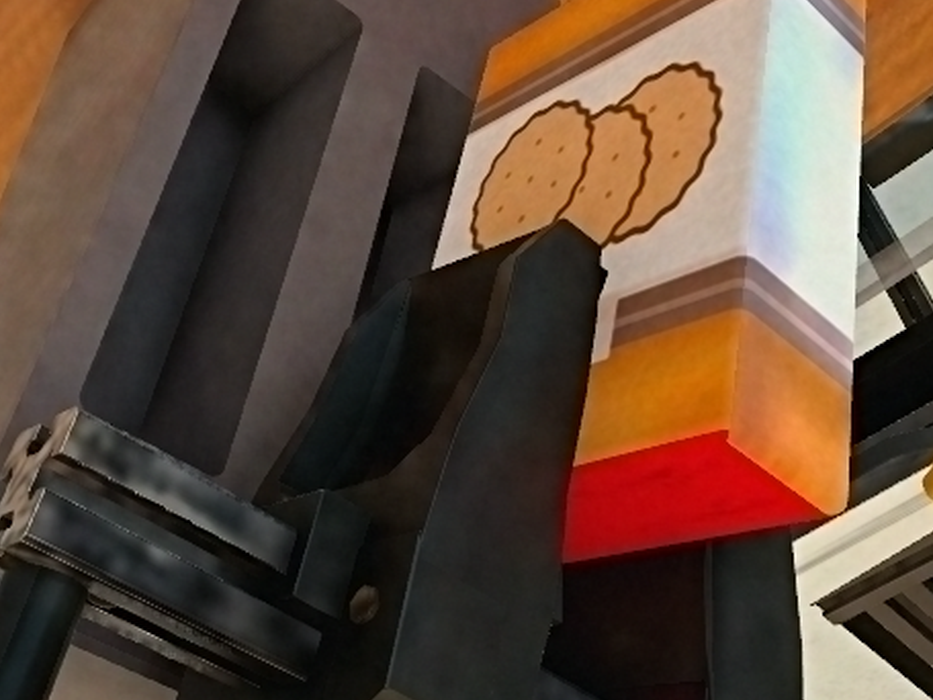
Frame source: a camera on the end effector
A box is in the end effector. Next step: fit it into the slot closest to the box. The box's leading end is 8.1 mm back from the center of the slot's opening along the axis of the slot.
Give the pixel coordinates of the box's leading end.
[480, 287]
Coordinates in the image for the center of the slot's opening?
[421, 295]
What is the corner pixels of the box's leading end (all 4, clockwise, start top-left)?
[487, 44], [570, 113], [471, 584], [359, 520]
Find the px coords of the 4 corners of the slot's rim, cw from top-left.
[420, 62], [511, 129], [422, 587], [297, 522]
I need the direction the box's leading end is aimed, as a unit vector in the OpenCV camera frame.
[-0.63, 0.31, 0.71]
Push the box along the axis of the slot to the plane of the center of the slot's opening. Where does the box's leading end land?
[439, 309]
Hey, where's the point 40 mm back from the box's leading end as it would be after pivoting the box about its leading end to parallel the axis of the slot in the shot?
[735, 149]
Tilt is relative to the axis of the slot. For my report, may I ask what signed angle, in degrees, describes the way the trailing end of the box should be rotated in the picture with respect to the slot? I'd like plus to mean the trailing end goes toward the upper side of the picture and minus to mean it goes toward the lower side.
+4°
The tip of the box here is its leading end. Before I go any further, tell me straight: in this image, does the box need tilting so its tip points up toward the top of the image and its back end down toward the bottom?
No
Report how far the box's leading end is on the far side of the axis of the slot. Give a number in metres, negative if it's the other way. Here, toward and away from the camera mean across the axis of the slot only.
0.002
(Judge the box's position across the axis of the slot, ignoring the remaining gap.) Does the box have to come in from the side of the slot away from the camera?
Yes
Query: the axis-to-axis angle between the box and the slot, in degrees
4°
